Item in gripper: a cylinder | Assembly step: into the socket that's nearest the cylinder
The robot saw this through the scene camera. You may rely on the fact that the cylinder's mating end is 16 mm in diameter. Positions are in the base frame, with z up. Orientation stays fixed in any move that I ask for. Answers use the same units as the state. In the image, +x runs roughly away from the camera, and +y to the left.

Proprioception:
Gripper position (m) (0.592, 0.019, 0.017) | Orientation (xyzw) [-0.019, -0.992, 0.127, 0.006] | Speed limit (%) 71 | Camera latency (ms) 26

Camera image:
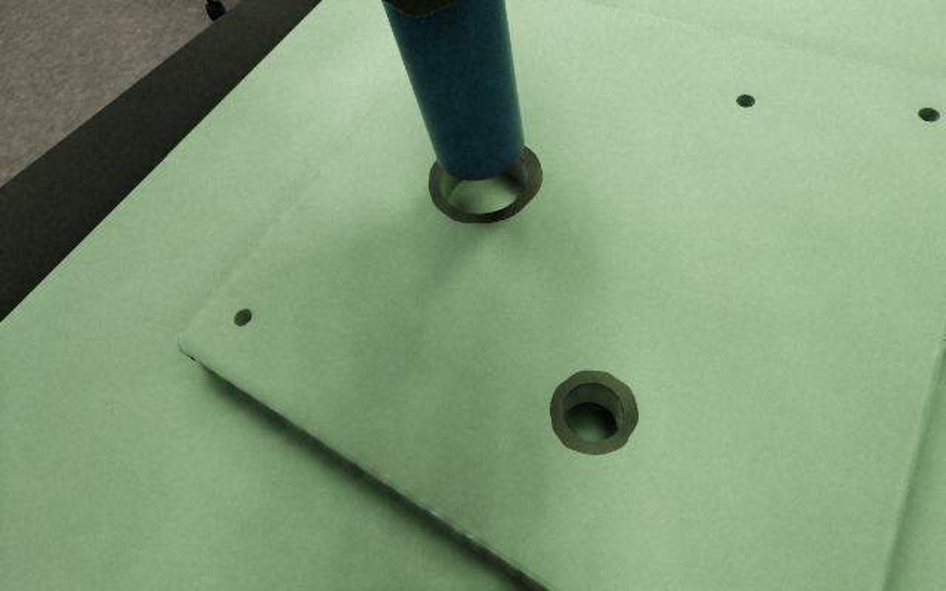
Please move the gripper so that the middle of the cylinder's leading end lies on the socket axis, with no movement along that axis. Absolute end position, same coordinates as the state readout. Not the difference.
(0.592, 0.019, 0.017)
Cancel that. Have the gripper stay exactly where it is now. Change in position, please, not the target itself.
(0.000, 0.000, 0.000)
